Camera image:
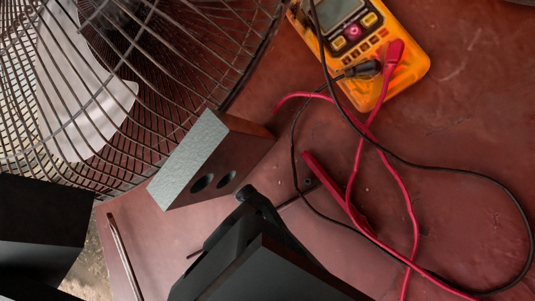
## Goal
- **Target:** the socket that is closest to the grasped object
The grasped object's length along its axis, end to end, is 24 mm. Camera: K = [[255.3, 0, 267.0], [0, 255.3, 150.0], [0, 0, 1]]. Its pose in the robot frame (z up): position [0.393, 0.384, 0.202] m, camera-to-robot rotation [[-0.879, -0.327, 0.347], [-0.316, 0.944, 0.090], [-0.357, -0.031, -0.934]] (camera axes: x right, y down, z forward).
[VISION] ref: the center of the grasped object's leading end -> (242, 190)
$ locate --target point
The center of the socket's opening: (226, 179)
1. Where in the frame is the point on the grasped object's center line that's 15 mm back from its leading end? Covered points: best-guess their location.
(255, 204)
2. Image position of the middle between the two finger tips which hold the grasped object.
(256, 203)
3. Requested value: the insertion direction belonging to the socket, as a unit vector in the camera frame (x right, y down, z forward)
[-0.68, -0.68, 0.28]
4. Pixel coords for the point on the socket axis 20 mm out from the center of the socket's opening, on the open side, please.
(243, 199)
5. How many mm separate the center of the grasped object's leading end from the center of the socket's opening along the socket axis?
11.8 mm
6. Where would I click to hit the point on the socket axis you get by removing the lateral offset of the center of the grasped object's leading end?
(236, 191)
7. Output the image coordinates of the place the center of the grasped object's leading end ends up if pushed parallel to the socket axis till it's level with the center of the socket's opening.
(232, 179)
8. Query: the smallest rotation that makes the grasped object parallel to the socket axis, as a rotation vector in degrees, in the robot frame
[0, 0, 0]
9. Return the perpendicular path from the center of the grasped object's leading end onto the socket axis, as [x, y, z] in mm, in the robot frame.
[-0.2, -0.5, 9.7]
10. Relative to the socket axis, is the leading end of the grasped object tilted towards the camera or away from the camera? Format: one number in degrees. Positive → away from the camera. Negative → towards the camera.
0.0
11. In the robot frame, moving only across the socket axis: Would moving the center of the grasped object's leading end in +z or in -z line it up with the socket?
+z
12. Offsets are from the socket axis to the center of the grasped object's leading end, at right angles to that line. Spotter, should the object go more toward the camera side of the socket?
Yes
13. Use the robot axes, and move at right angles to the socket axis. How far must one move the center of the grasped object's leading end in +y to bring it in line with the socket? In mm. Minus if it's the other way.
-0.5
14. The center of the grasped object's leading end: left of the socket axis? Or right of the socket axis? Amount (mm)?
3.6 mm right
